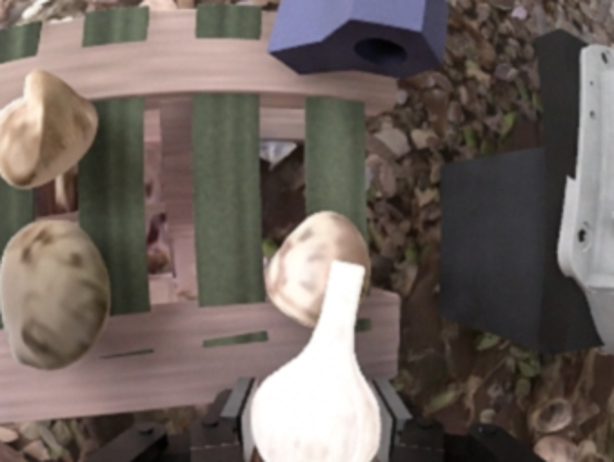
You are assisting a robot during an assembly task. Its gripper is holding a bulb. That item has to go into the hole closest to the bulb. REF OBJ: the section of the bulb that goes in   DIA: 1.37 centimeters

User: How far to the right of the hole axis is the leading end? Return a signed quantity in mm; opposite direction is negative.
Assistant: 2.2

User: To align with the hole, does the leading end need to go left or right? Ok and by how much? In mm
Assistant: left, 2.2 mm

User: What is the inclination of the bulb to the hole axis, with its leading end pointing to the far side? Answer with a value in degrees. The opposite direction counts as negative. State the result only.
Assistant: -1
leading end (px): [348, 263]
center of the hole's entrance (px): [380, 52]
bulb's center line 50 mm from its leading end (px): [320, 404]
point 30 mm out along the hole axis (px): [367, 124]
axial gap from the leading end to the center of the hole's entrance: 78.5 mm
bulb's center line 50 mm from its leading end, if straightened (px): [321, 405]
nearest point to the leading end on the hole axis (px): [342, 261]
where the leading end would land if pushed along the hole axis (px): [386, 53]
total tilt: 1°
